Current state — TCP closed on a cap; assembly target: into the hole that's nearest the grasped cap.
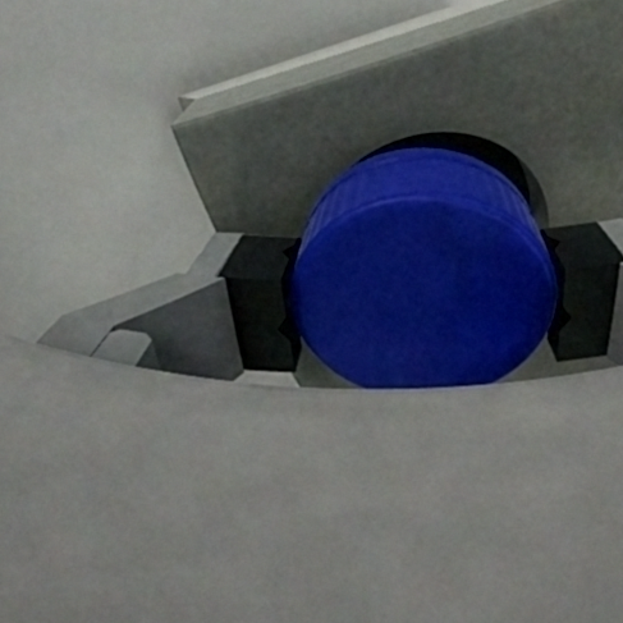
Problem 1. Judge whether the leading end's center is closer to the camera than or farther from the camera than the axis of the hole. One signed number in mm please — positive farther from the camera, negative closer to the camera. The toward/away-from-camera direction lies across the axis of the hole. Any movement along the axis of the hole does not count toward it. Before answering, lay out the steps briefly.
Leading end at (421, 253), hole at (435, 244)
Gap along the axis ≈ 6.2 mm
Pushed straight in, it lands at (415, 237)
Its miss has a component of 13.4 px closer to the camera
Scale that way ≈ 4.54 px/mm
Offset = 13.4 / 4.54 = 3.0 mm
=> -3.0

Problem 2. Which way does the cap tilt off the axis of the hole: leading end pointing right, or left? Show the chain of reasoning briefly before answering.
Leading end at (421, 253)
10 mm back along its center line: (422, 284)
If it were straight, that would be at (431, 283)
The difference has a component of 8.9 px left
At about 6.33 px/mm, that's 8.9 / 6.33 = 1.4 mm
Its tail end leans asin(1.4 / 10) = 8° that way, so its leading end points right
=> Right

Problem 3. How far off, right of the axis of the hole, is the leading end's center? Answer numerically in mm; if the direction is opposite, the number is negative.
-3.1

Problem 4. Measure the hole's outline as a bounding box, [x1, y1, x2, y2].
[315, 132, 548, 335]

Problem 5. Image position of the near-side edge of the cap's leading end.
(383, 151)

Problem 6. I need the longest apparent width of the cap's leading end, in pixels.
230 px

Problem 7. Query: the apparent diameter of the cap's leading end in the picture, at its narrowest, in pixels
192 px

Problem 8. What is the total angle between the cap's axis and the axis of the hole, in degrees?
8°
